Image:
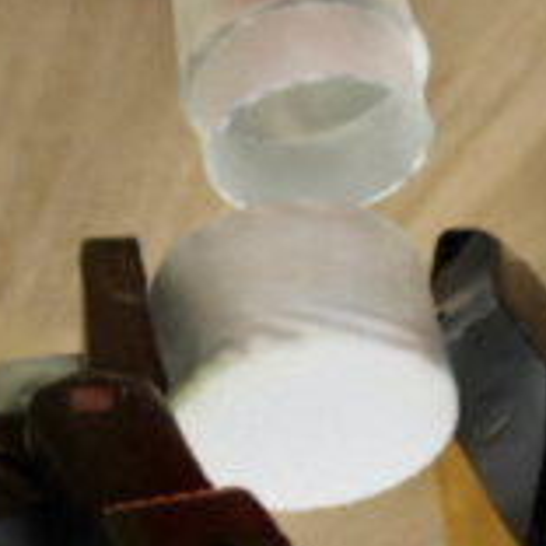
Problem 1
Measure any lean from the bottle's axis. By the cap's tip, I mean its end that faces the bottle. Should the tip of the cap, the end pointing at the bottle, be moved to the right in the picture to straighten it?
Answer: Yes

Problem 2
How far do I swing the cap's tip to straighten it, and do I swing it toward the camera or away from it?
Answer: 6°, toward the camera

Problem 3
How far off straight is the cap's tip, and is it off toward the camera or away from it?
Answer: 6°, away from the camera

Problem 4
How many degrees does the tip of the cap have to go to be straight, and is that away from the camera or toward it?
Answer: 6°, toward the camera

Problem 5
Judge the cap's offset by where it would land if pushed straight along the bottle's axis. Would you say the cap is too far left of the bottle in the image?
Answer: Yes

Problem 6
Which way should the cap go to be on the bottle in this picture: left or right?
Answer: right
